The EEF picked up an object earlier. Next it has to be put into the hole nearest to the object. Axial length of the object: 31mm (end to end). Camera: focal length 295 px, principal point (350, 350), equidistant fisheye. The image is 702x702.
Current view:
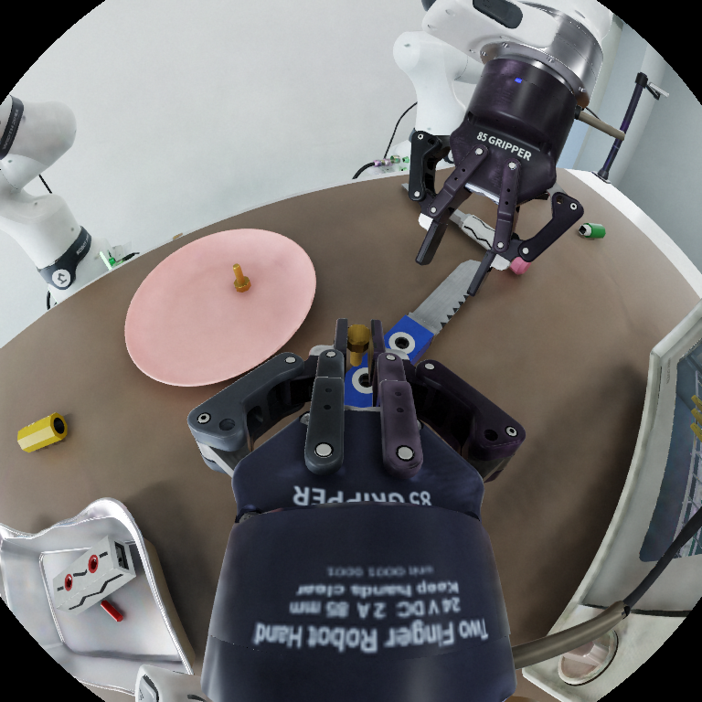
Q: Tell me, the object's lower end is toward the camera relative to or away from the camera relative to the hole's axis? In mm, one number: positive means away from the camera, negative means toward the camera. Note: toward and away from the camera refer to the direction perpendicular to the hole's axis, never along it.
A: +2

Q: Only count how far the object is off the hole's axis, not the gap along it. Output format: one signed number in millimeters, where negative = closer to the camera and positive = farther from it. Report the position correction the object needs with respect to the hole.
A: -2

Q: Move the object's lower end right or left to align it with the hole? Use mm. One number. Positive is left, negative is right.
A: -9

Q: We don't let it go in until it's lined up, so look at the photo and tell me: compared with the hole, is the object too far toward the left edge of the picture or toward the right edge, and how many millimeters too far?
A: Toward the left edge, 9 mm

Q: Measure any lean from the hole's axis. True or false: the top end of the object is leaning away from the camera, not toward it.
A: True
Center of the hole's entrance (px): (366, 380)
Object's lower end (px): (355, 362)
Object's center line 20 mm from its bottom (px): (357, 344)
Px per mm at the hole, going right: 1.4
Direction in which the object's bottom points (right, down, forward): [-0.04, 0.61, 0.79]
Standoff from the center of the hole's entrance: 19 mm
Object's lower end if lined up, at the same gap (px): (368, 367)
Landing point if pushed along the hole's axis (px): (354, 376)
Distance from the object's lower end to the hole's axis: 9 mm
